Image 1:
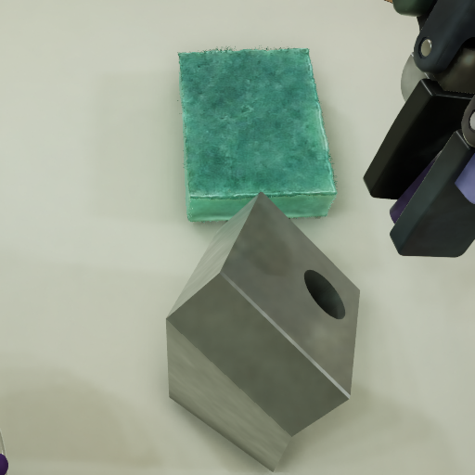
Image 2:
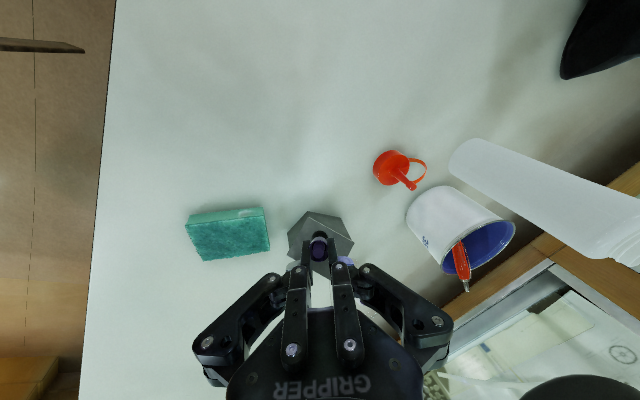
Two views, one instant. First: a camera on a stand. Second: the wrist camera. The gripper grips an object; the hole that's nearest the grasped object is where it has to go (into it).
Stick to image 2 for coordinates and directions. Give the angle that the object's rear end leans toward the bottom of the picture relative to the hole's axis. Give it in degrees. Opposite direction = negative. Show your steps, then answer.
Leading end at (319, 244)
20 mm back along its center line: (318, 250)
If it were straight, that would be at (318, 247)
The difference has a component of 3.1 px toward the bottom of the picture
At about 1.18 px/mm, that's 3.1 / 1.18 = 2.6 mm
Its rear end leans asin(2.6 / 20) = 7° that way, so its leading end points toward the top of the picture
So: 7
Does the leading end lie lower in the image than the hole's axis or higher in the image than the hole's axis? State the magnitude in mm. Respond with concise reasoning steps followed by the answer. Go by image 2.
Leading end at (319, 244), hole at (319, 238)
Gap along the axis ≈ 34.5 mm
Pushed straight in, it lands at (320, 240)
Its miss has a component of 1.8 px toward the bottom of the picture
Scale that way ≈ 0.9 px/mm
Offset = 1.8 / 0.9 = 2.0 mm
So: lower, 2.0 mm
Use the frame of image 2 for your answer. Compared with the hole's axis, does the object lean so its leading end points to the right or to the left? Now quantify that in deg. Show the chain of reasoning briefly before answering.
Leading end at (319, 244)
20 mm back along its center line: (318, 250)
If it were straight, that would be at (318, 247)
The difference has a component of 0.1 px to the left
At about 1.16 px/mm, that's 0.1 / 1.16 = 0.1 mm
Its rear end leans asin(0.1 / 20) = 0° that way
So: 0 deg
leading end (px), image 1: (408, 227)
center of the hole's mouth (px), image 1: (324, 294)
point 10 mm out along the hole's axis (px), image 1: (348, 276)
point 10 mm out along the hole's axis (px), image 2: (319, 239)
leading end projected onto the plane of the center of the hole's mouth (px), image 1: (321, 294)
